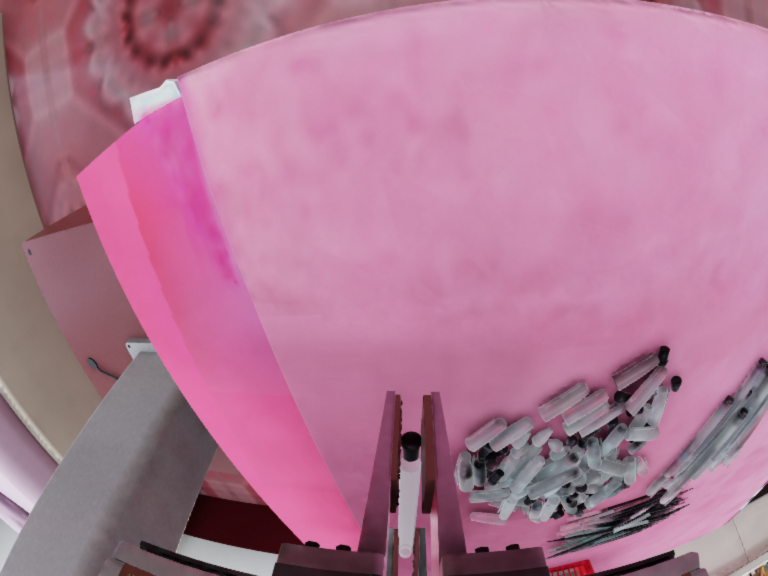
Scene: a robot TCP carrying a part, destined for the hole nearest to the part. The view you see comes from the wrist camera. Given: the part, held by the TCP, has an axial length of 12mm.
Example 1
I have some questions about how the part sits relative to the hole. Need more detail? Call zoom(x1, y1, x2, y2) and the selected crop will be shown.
zoom(360, 400, 460, 500)
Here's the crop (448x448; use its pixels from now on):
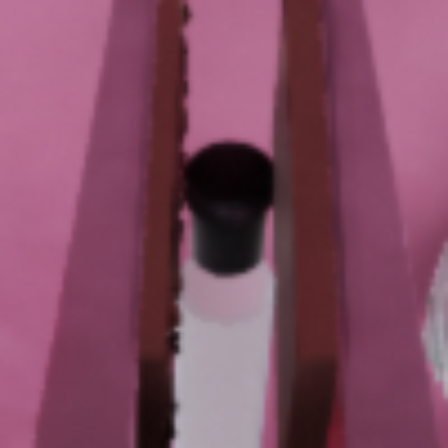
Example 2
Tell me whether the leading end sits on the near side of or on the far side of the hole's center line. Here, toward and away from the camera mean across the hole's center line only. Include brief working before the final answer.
Leading end at [227, 248], hole at [225, 285]
Gap along the axis ≈ 2.7 mm
Pushed straight in, it lands at [227, 264]
Its miss has a component of 20.9 px to the far side
Scale that way ≈ 8.27 px/mm
Offset = 20.9 / 8.27 = 2.5 mm
=> far side
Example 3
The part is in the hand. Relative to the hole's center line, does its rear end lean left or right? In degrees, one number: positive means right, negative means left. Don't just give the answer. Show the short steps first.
Leading end at [227, 248]
10 mm back along its center line: [230, 182]
If it were straight, that would be at [230, 187]
The difference has a component of 0.8 px left
At about 10.92 px/mm, that's 0.8 / 10.92 = 0.1 mm
Its rear end leans asin(0.1 / 10) = 1° that way, so its leading end points right
=> -1
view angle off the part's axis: 39°
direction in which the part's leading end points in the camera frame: [0.03, 0.91, 0.42]
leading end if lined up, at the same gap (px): [226, 269]
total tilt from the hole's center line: 4°
